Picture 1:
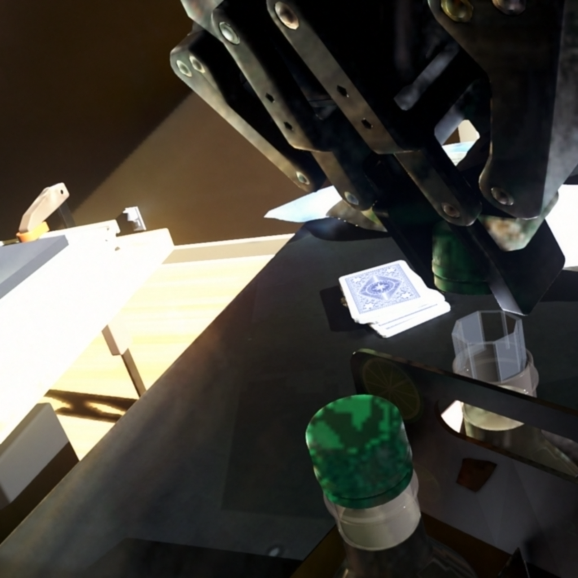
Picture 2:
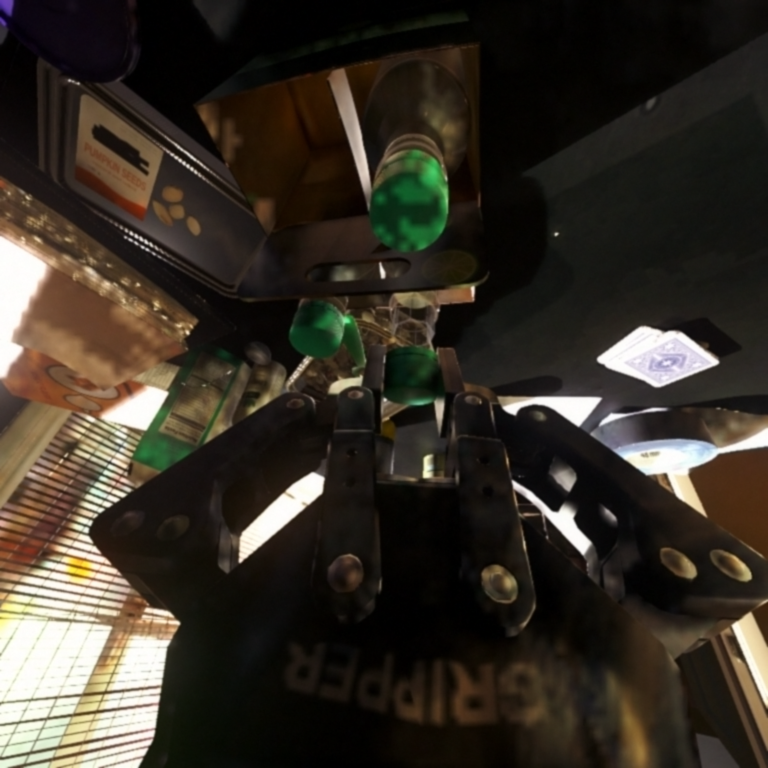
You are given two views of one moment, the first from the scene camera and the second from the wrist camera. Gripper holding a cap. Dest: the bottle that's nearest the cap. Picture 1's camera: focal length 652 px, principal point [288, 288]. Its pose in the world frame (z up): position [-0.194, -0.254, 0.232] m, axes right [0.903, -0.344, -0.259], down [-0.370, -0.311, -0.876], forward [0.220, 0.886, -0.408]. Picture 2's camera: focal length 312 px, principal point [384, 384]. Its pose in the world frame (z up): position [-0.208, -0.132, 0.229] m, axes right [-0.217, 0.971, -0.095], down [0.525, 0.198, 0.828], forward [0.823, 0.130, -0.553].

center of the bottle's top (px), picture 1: [486, 326]
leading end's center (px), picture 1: [478, 281]
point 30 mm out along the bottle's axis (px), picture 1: [472, 236]
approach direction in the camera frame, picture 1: [0.26, 0.88, 0.41]
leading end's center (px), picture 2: [411, 359]
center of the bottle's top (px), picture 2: [412, 334]
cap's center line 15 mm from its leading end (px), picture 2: [410, 391]
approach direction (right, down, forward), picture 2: [0.09, -0.83, 0.55]
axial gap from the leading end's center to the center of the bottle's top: 15.3 mm
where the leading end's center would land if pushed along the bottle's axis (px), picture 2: [412, 334]
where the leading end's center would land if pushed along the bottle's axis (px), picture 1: [485, 326]

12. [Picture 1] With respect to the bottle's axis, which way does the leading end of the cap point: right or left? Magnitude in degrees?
left, 7°

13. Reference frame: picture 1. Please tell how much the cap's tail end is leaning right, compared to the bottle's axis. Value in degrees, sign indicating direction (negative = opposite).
7

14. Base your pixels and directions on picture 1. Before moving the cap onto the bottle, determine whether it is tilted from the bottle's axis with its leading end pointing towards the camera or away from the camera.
towards

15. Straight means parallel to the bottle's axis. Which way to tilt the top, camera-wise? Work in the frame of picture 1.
Toward the camera.
